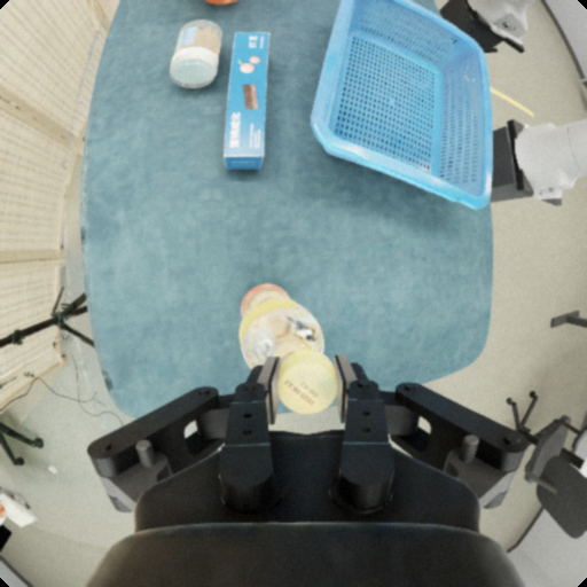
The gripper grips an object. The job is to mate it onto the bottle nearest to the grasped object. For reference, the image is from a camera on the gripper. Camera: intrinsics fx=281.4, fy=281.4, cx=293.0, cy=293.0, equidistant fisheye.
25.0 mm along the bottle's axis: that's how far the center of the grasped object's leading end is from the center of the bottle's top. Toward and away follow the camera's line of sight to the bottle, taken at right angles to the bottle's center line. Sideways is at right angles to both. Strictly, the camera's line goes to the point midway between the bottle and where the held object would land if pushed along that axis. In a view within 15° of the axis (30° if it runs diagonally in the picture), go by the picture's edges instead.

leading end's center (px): (307, 375)
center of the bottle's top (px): (293, 367)
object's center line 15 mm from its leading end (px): (307, 388)
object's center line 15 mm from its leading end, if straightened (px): (313, 387)
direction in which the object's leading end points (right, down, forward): [0.04, -0.15, 0.99]

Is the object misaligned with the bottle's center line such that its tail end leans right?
no

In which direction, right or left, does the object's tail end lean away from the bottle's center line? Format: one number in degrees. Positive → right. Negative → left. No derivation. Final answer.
-11.7

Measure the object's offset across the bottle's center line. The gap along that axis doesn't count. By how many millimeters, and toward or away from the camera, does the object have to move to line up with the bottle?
3 mm away from the camera.

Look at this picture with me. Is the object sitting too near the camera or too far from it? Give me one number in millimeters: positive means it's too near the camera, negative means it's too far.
+3 mm
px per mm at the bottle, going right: 1.6
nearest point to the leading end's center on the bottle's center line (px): (301, 384)
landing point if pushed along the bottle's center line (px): (298, 359)
